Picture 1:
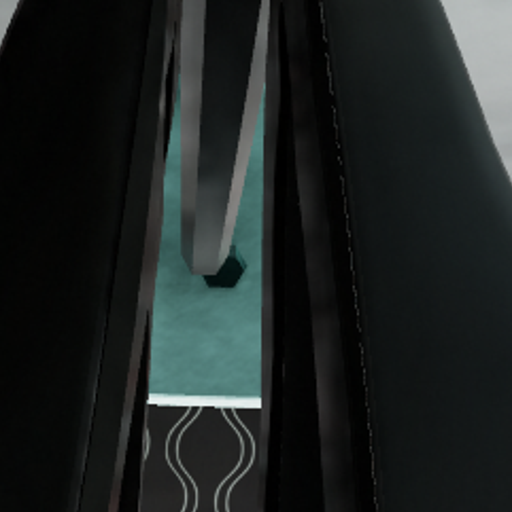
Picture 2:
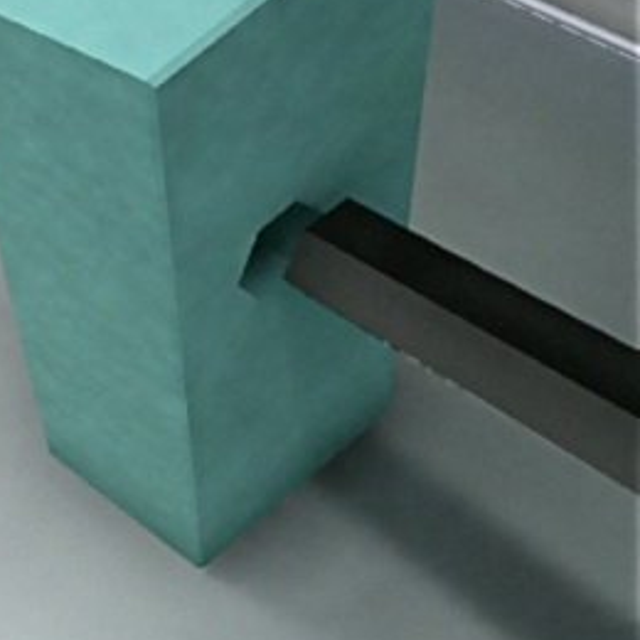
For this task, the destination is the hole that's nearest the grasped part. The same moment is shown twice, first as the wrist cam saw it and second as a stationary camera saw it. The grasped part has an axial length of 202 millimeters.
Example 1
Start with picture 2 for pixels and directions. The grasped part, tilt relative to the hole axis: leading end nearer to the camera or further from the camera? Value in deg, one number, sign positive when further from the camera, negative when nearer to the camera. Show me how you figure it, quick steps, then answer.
Leading end at [325, 246]
20 mm back along its center line: [552, 375]
If it were straight, that would be at [563, 367]
The difference has a component of 3.6 px nearer to the camera
At about 4.22 px/mm, that's 3.6 / 4.22 = 0.9 mm
Its rear end leans asin(0.9 / 20) = 3° that way, so its leading end points further from the camera
So: 3
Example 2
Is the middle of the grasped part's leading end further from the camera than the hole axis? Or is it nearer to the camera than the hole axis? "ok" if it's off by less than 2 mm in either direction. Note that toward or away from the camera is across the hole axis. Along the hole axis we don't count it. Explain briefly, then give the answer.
Leading end at [325, 246], hole at [281, 249]
Gap along the axis ≈ 1.4 mm
Pushed straight in, it lands at [310, 239]
Its miss has a component of 19.1 px further from the camera
Scale that way ≈ 5.57 px/mm
Offset = 19.1 / 5.57 = 3.4 mm
So: further
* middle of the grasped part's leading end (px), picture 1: [204, 255]
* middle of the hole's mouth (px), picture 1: [222, 265]
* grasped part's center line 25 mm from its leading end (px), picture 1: [207, 229]
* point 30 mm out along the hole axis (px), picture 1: [217, 233]
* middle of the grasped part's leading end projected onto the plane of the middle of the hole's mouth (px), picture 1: [204, 256]
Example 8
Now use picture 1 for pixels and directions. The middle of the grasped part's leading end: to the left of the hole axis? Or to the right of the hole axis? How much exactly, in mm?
3.3 mm left
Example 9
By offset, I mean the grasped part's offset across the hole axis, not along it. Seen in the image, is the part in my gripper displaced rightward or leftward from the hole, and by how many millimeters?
Leftward, 3.3 mm
